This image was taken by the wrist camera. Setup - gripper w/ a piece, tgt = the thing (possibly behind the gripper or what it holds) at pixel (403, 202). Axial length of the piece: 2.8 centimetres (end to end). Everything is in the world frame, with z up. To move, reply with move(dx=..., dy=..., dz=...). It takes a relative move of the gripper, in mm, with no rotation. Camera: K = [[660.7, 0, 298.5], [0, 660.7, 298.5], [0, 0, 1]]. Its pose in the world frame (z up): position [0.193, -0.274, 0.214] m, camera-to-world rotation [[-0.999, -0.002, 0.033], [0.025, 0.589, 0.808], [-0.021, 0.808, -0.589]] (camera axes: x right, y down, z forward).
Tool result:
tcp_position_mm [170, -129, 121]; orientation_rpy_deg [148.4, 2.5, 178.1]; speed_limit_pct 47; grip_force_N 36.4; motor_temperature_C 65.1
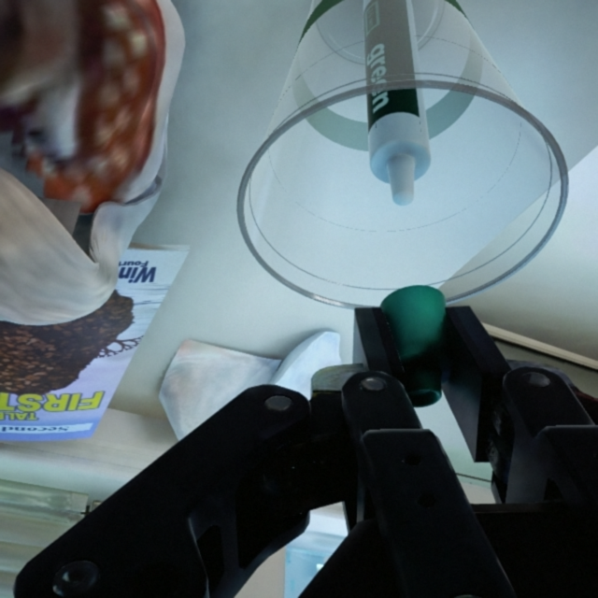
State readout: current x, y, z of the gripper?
[170, -129, 121]
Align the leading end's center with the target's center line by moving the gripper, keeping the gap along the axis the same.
move(dx=1, dy=-7, dz=0)
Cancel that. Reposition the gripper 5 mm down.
move(dx=0, dy=0, dz=-5)
